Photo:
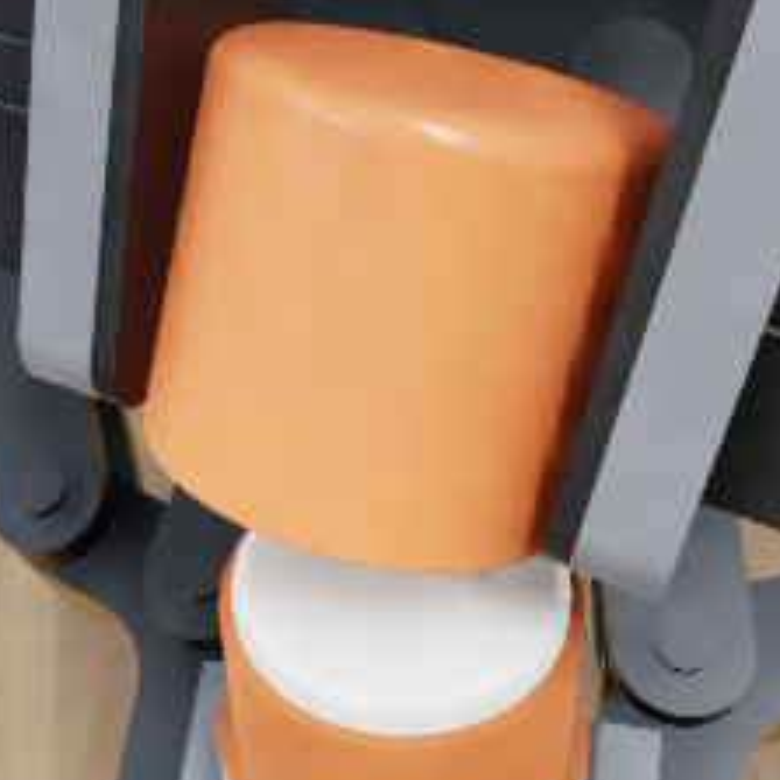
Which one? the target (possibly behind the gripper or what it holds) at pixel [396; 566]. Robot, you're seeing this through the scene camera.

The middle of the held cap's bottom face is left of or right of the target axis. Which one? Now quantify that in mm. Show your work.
Leading end at [355, 454], target at [396, 566]
Gap along the axis ≈ 9.5 mm
Pushed straight on, it lands at [360, 556]
Its miss has a component of 36.5 px left
Scale that way ≈ 14.83 px/mm
Offset = 36.5 / 14.83 = 2.5 mm
Final answer: left, 2.5 mm
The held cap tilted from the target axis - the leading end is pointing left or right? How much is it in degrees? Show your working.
Leading end at [355, 454]
20 mm back along its center line: [429, 152]
If it were straight, that would be at [341, 185]
The difference has a component of 90.2 px right
At about 17.85 px/mm, that's 90.2 / 17.85 = 5.1 mm
Its top leans asin(5.1 / 20) = 15° that way, so its leading end points left
Final answer: left, 15°
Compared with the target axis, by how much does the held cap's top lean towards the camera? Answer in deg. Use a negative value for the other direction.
-17
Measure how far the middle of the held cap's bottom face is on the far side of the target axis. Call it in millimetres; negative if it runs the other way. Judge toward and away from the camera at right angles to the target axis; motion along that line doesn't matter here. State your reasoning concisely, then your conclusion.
Leading end at [355, 454], target at [396, 566]
Gap along the axis ≈ 9.5 mm
Pushed straight on, it lands at [360, 556]
Its miss has a component of 10.7 px away from the camera
Scale that way ≈ 11.08 px/mm
Offset = 10.7 / 11.08 = 1.0 mm
Final answer: 1.0
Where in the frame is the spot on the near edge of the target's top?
[404, 708]
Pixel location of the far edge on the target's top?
[391, 450]
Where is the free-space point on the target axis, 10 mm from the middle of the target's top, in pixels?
[394, 457]
